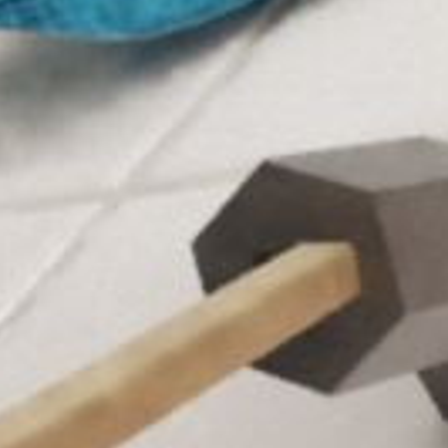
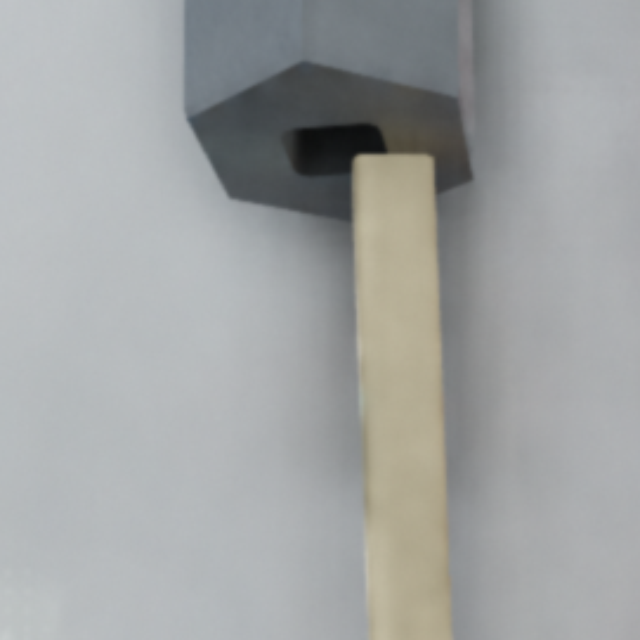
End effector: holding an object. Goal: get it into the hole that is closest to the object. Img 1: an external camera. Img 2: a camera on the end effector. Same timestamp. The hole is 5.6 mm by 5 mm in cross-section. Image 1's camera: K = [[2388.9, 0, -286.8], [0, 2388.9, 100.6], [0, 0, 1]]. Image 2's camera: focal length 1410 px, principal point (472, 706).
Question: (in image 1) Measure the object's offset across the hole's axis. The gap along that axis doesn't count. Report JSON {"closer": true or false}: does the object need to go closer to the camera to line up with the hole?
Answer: {"closer": false}
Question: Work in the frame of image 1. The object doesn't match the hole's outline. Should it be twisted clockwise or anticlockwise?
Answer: anticlockwise
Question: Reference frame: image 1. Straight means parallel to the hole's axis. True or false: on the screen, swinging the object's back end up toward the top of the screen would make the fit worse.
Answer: False
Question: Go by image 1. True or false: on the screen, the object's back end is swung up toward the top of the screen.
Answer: False
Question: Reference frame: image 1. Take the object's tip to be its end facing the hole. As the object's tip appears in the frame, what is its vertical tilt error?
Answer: Tip tilted up
